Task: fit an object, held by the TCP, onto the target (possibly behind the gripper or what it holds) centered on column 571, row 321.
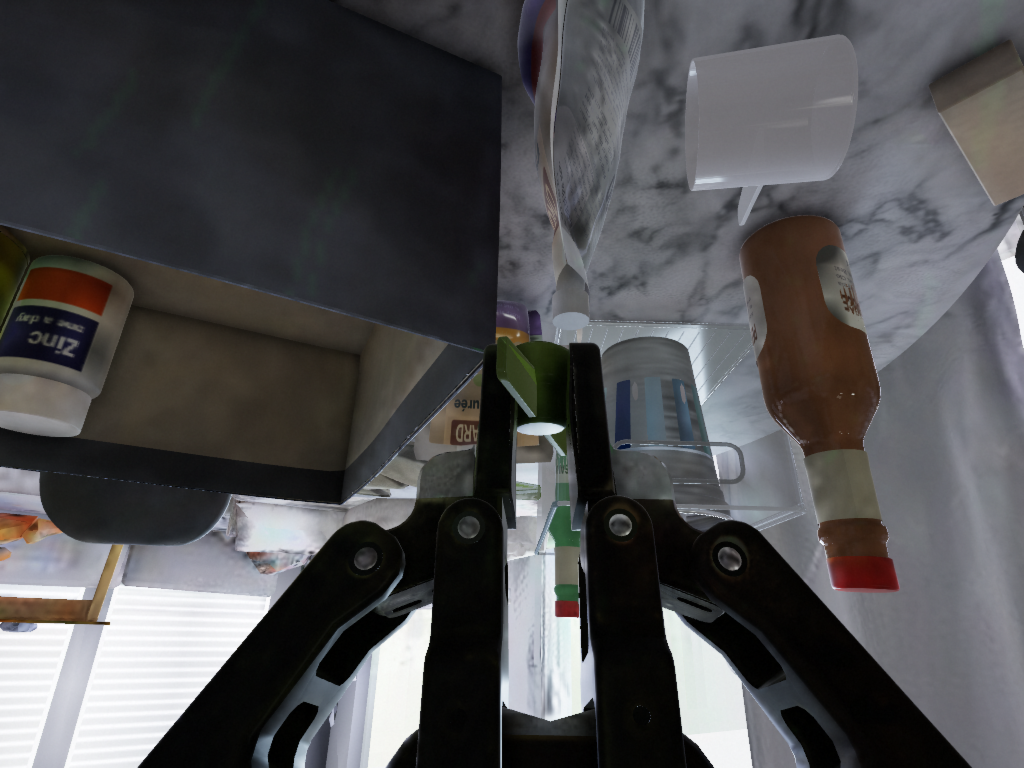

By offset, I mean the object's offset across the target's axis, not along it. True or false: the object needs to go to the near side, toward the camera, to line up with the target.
False

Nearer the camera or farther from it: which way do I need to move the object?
Farther from it.

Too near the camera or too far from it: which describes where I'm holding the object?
Too near the camera.

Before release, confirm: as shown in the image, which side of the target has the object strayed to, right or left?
Left

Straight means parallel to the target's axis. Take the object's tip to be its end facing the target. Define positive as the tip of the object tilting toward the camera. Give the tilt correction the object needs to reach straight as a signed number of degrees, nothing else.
-2

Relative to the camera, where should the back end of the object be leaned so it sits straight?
Toward the camera

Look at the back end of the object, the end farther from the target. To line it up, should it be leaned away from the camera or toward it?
Toward it
